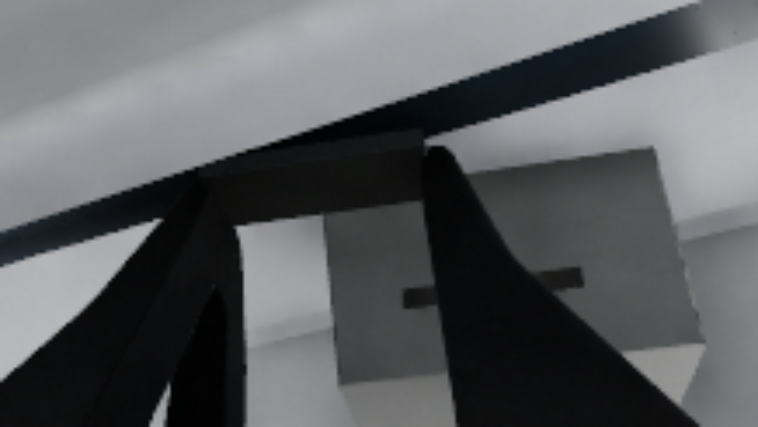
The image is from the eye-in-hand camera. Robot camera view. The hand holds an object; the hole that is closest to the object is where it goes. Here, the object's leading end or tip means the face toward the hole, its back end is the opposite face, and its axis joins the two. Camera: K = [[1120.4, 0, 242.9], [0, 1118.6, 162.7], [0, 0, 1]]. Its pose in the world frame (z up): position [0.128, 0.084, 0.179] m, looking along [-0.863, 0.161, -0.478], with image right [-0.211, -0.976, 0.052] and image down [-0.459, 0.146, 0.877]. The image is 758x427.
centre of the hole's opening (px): (490,288)
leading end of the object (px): (329,205)
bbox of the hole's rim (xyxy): [399, 266, 585, 309]
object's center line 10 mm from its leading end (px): (316,171)
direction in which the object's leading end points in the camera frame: [0.23, 0.46, 0.86]
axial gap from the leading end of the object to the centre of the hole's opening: 39 mm
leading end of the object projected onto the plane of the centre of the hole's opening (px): (363,306)
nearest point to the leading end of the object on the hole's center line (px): (484,181)
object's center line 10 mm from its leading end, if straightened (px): (317,171)
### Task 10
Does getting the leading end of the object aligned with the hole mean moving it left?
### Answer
no
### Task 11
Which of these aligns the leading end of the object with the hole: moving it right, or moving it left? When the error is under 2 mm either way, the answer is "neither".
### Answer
right
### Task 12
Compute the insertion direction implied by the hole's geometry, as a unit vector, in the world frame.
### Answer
[-1.00, 0.00, 0.00]
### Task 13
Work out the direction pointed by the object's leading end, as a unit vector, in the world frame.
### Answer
[-1.00, -0.02, 0.00]
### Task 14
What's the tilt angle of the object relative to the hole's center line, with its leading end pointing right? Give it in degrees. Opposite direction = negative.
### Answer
1
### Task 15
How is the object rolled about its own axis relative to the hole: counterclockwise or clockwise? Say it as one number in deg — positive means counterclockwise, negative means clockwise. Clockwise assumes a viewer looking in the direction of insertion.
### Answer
-1
